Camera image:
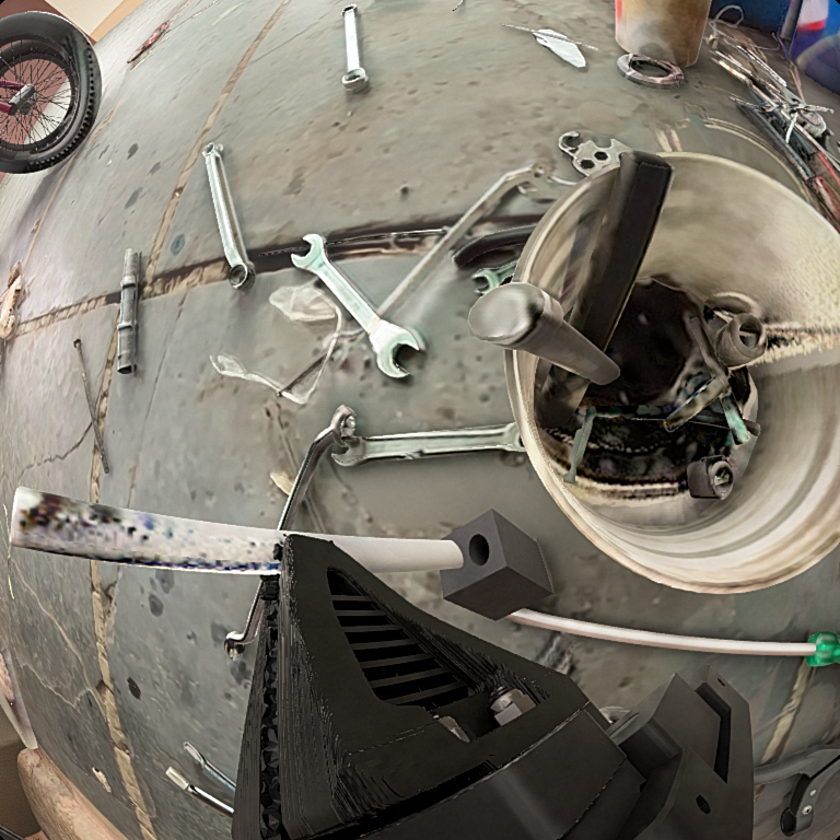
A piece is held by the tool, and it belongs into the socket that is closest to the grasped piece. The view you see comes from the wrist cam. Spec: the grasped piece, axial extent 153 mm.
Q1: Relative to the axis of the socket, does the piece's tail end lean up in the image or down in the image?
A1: down
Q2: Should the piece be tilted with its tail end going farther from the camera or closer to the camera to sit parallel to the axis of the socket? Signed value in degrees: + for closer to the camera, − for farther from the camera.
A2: -17
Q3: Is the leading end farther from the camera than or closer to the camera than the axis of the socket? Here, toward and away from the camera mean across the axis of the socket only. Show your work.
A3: Leading end at x=455, y=554, socket at x=478, y=549
Gap along the axis ≈ 13.8 mm
Pushed straight in, it lands at x=474, y=564
Its miss has a component of 4.1 px closer to the camera
Scale that way ≈ 1.64 px/mm
Offset = 4.1 / 1.64 = 2.5 mm
Answer: closer
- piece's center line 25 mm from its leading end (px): x=419, y=554
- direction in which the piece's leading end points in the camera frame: [0.60, 0.25, 0.76]
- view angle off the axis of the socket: 43°
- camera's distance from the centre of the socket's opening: 18.6 cm
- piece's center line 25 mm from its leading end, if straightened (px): x=415, y=530
